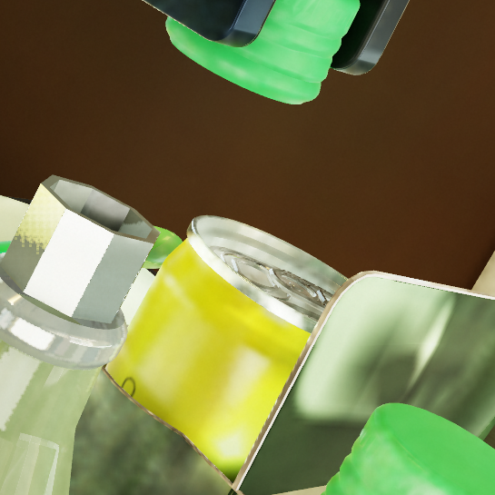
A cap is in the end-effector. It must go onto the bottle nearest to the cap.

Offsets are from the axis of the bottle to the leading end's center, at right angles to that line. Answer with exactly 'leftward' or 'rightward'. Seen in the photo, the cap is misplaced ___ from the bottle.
rightward

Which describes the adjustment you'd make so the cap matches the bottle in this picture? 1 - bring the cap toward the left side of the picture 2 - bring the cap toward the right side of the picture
1

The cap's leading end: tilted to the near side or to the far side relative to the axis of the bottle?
Far side

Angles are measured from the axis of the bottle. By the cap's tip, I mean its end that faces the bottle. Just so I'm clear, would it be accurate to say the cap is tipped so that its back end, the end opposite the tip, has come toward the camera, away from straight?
Yes

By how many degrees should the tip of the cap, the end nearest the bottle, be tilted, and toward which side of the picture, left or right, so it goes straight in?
3° to the left

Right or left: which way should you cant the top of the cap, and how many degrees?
Right, 3 degrees

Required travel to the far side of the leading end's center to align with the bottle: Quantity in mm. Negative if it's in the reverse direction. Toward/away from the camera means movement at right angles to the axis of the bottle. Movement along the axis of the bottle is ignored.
-6.4

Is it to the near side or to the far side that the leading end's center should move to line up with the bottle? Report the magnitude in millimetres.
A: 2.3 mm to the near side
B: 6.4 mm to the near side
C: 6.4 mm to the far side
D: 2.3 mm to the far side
B
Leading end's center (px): [236, 69]
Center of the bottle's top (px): [102, 208]
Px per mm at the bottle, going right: 6.5
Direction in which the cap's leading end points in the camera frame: [-0.44, 0.85, 0.29]
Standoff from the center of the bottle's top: 28.1 mm
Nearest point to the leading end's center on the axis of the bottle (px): [186, 47]
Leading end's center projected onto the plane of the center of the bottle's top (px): [154, 224]
